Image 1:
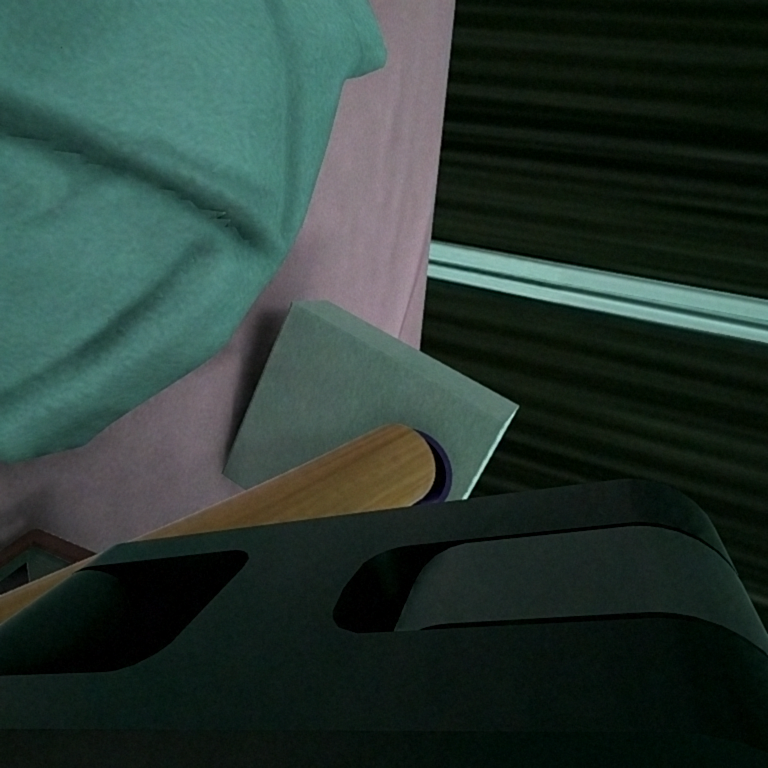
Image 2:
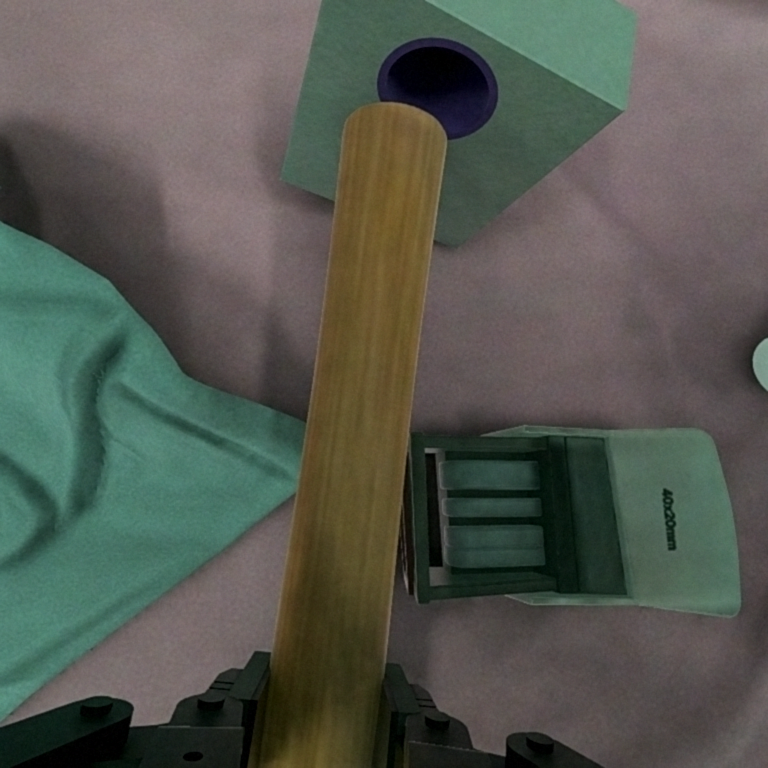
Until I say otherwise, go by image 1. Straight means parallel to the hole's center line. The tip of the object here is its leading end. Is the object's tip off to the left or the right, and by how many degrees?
The right, 11°
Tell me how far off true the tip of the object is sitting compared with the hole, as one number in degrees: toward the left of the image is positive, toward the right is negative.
-11°
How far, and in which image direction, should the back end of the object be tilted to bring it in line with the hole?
11° to the right
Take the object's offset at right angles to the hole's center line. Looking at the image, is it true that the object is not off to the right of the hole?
No
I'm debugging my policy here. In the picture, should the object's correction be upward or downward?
Downward
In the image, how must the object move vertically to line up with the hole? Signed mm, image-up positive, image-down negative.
-8.1 mm
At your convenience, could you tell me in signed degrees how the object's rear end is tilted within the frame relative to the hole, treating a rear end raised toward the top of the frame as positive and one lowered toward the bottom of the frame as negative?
-3°
